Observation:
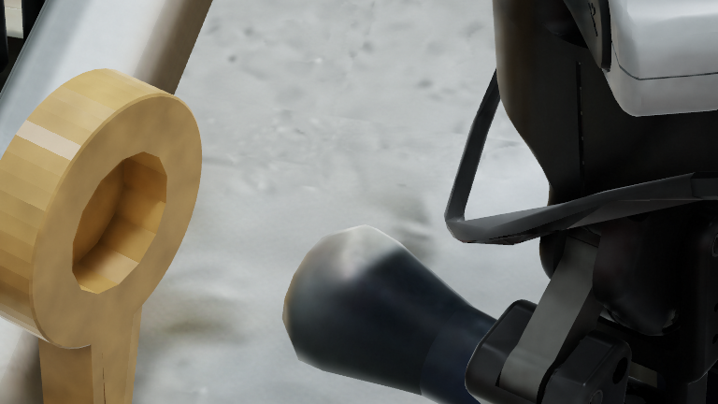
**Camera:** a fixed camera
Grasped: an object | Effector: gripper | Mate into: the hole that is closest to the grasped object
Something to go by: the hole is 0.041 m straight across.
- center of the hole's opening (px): [120, 223]
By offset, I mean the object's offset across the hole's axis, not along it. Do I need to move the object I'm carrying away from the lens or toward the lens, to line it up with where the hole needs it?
I need to move it toward the lens.
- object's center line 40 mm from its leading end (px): [443, 350]
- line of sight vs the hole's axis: 61 degrees
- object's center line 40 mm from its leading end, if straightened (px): [445, 344]
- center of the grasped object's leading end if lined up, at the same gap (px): [290, 305]
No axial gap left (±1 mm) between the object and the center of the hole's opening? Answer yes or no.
no
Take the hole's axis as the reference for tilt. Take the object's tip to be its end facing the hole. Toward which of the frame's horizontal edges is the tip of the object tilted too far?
Toward the top edge
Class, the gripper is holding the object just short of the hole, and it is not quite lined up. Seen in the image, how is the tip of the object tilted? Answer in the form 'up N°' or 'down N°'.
up 2°
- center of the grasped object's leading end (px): [315, 282]
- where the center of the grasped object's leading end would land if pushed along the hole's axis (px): [147, 202]
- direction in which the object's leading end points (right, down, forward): [-0.82, -0.42, 0.40]
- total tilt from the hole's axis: 2 degrees
